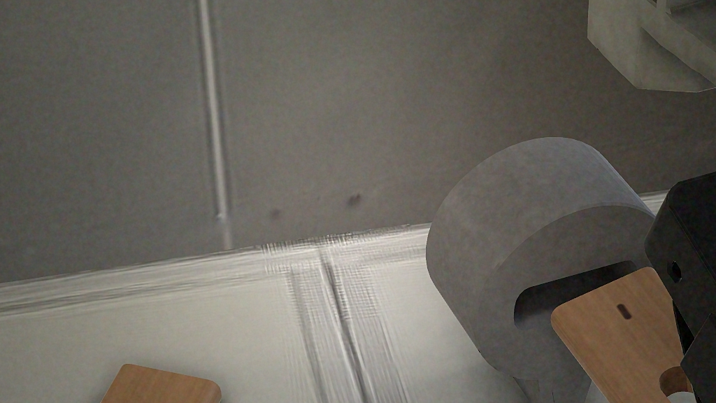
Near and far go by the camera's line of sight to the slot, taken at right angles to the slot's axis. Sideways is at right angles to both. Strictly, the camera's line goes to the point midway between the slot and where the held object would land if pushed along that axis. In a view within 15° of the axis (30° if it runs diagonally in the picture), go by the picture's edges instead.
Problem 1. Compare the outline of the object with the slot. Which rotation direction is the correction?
Clockwise
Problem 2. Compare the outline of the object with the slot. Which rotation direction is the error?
Counterclockwise
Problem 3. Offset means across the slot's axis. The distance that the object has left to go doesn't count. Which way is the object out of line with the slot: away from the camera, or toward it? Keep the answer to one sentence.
It is out of line toward the camera.
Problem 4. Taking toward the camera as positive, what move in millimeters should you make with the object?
-3.1 mm
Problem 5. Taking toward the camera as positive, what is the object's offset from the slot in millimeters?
3.1 mm
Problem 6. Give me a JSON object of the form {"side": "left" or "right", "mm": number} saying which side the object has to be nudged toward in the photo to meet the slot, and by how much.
{"side": "left", "mm": 4.7}
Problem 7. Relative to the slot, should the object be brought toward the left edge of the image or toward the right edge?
It should be brought toward the left edge.
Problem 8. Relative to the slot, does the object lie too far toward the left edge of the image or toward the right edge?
It lies too far toward the right edge.
